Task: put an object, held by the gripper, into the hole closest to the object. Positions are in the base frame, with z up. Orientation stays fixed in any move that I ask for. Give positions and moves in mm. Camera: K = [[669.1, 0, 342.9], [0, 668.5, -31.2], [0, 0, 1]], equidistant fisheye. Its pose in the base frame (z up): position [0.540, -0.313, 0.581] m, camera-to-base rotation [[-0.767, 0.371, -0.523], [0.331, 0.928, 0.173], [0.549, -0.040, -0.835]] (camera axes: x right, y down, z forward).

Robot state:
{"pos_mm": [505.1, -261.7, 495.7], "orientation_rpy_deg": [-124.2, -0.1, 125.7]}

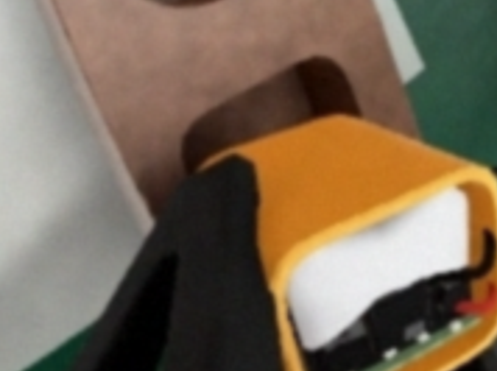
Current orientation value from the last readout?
[-124.2, -0.1, 125.7]

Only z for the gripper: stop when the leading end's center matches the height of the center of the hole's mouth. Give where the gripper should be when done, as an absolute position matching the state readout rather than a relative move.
[505.1, -261.7, 478.7]
